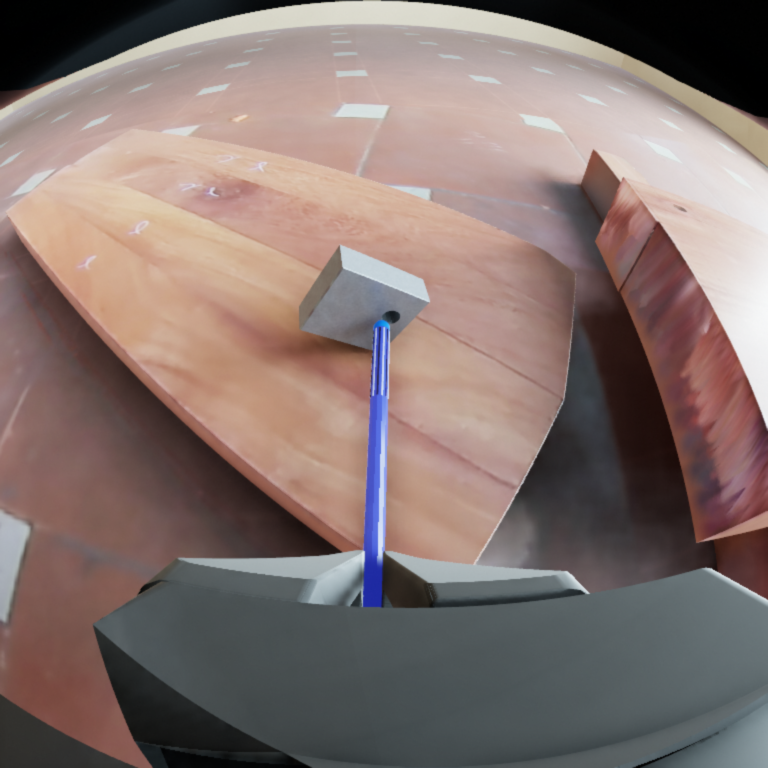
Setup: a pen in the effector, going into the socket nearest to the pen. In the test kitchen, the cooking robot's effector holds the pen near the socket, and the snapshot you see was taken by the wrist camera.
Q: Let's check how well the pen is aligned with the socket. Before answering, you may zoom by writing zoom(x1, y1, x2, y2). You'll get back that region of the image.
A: zoom(320, 290, 430, 400)
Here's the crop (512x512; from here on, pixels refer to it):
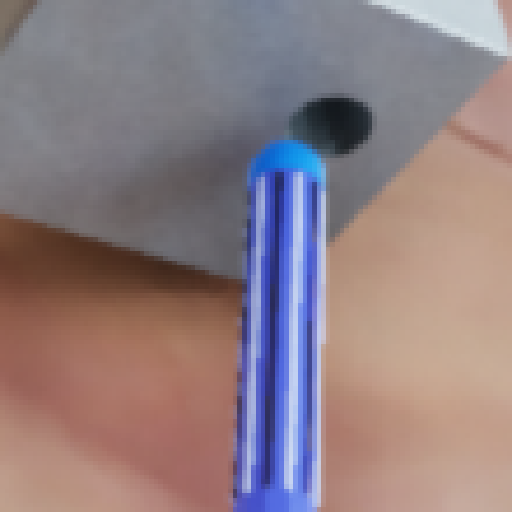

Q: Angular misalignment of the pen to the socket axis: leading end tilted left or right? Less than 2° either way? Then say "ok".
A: Right

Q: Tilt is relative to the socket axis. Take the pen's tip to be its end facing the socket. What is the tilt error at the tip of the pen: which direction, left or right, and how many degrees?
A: Right, 10°

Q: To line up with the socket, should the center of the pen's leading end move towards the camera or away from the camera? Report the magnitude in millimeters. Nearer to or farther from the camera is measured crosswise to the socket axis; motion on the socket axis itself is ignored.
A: 1 mm away

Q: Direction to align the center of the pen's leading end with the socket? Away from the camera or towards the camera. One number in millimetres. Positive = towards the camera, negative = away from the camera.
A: -1
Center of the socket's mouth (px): [329, 127]
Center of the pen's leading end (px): [287, 159]
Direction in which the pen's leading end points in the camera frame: [0.02, -0.82, 0.57]
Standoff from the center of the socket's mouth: 3 mm
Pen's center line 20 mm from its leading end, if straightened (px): [322, 337]
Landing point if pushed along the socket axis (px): [281, 131]
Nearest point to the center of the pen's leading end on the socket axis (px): [335, 155]
